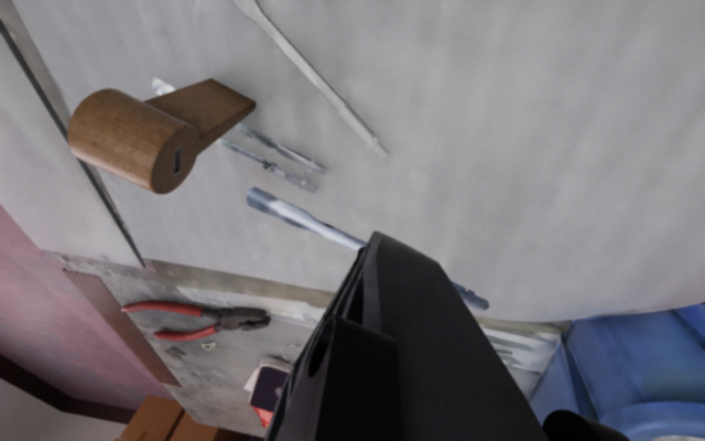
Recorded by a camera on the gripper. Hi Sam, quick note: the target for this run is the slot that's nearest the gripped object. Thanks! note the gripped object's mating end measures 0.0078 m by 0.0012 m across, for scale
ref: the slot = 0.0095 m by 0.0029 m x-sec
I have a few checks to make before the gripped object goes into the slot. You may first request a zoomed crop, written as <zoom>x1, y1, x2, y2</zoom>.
<zoom>100, 20, 340, 260</zoom>
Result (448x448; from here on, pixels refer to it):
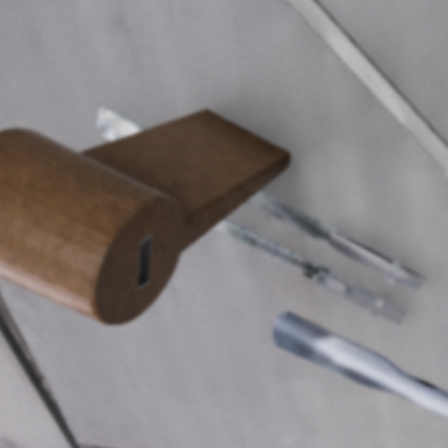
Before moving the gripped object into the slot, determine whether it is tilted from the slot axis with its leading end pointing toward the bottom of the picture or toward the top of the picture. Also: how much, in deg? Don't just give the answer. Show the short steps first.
Leading end at (274, 326)
30 mm back along its center line: (431, 398)
If it were straight, that would be at (430, 399)
The difference has a component of 1.3 px toward the top of the picture
At about 5.51 px/mm, that's 1.3 / 5.51 = 0.2 mm
Its tail end leans asin(0.2 / 30) = 0° that way
So: 0°
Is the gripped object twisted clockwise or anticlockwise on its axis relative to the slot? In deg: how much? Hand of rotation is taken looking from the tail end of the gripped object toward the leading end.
clockwise, 3°
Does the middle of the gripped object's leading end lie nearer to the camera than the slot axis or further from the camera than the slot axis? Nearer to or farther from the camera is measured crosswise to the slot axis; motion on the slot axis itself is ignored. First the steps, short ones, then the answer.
Leading end at (274, 326), slot at (144, 263)
Gap along the axis ≈ 25.5 mm
Pushed straight in, it lands at (129, 257)
Its miss has a component of 16.1 px nearer to the camera
Scale that way ≈ 2.97 px/mm
Offset = 16.1 / 2.97 = 5.4 mm
So: nearer
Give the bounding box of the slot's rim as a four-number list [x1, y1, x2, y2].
[138, 237, 151, 286]
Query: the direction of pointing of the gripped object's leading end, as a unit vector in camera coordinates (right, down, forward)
[-0.89, -0.42, -0.16]
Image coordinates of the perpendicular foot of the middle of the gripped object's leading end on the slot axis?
(281, 327)
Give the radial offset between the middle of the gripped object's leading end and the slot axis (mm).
5.4 mm
